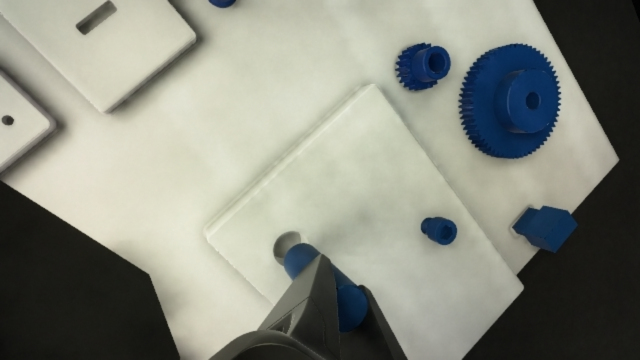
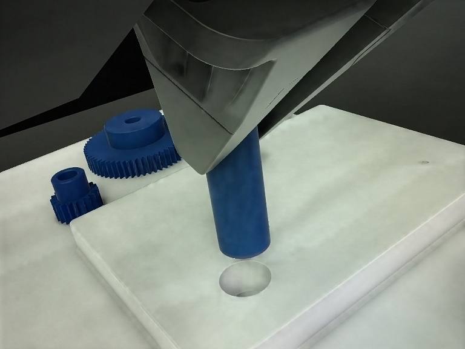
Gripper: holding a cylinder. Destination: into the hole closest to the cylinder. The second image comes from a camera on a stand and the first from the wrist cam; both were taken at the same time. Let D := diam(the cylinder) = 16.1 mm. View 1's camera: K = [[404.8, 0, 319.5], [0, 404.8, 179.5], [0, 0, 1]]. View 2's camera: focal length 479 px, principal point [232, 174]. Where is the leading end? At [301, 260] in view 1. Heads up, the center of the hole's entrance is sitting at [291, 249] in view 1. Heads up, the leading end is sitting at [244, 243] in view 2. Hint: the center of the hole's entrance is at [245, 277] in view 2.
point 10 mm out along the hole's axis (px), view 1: [297, 255]
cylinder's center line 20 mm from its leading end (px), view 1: [316, 277]
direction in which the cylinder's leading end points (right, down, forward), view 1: [-0.33, -0.13, 0.93]
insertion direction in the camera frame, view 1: [-0.31, -0.12, 0.94]
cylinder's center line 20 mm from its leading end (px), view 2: [236, 188]
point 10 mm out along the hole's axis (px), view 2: [240, 253]
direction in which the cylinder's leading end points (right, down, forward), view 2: [0.13, 0.87, 0.47]
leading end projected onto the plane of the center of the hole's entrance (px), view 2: [250, 274]
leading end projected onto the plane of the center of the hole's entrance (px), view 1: [293, 252]

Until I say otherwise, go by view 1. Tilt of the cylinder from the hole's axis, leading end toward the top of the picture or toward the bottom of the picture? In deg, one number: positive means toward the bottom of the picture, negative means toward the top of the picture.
-1

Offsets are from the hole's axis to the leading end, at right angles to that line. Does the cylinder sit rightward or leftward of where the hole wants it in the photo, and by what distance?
Rightward, 1.1 mm

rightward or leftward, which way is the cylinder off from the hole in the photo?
rightward

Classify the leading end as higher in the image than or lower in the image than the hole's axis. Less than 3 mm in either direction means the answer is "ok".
ok

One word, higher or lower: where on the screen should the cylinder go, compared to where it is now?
higher

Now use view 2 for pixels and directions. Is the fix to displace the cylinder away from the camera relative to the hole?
No

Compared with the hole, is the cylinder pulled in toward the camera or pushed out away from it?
Pushed out
